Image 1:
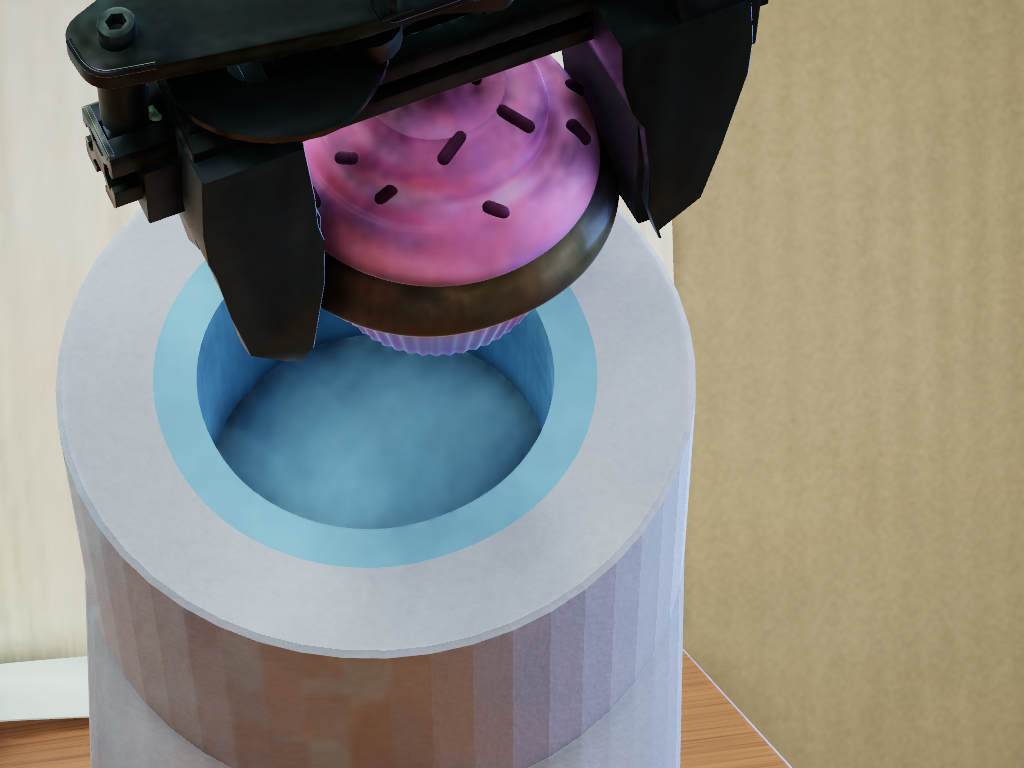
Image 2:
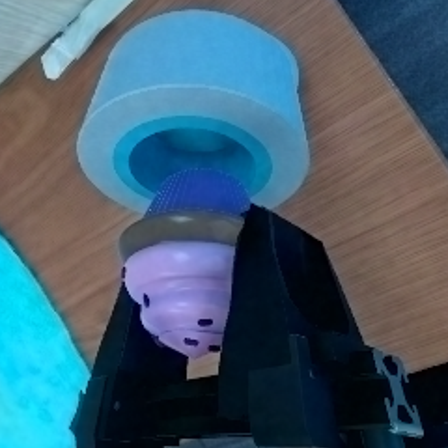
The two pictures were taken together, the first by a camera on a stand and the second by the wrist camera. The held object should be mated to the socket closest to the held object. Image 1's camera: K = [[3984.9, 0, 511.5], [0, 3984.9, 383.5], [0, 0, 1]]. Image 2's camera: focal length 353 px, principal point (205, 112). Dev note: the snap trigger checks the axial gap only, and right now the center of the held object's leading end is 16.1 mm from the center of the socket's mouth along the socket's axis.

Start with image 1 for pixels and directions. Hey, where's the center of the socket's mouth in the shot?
(375, 373)
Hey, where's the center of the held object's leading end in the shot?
(435, 272)
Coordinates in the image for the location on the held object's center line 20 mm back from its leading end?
(434, 191)
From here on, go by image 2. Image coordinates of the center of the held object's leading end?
(203, 191)
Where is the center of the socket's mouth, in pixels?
(192, 170)
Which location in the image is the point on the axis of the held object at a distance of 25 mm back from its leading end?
(199, 260)
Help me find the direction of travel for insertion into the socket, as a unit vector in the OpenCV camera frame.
[0.05, -0.71, 0.70]
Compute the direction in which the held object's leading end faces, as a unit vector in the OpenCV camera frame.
[0.04, -0.70, 0.71]
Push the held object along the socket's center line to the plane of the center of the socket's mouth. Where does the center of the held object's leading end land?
(205, 155)
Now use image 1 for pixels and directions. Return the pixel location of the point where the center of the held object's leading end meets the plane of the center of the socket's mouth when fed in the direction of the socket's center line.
(437, 332)
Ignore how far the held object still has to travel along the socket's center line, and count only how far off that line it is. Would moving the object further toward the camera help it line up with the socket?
Yes
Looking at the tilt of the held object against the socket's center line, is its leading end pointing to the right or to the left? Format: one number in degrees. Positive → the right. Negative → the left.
-1
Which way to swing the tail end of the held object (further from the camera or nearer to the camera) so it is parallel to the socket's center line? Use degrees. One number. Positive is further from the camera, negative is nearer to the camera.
-1
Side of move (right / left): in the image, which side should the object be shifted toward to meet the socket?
Left
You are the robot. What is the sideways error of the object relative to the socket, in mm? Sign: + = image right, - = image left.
+9 mm
